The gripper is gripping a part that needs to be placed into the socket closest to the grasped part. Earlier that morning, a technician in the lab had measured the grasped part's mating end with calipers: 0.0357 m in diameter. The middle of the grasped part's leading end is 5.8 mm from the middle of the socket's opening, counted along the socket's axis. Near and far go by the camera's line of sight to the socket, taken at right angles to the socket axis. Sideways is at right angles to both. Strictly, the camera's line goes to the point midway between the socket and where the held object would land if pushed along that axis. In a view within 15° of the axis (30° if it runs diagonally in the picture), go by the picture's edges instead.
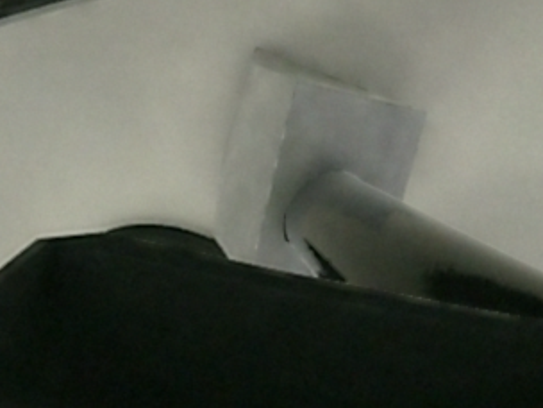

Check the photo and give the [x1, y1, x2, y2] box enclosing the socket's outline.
[283, 170, 375, 266]
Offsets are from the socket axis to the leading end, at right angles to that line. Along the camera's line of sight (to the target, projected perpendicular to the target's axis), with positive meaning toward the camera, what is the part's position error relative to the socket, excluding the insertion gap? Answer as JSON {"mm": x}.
{"mm": 4.1}
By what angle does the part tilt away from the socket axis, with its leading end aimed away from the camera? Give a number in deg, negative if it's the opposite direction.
15
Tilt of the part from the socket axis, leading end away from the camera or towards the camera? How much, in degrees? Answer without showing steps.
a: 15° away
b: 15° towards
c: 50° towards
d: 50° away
a
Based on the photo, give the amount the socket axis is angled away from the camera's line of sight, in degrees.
35°
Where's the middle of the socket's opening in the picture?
(331, 219)
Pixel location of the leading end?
(331, 218)
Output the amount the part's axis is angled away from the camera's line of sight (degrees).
20°
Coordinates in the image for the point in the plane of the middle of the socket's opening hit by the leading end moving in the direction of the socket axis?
(325, 213)
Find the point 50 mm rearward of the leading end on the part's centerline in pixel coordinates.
(378, 257)
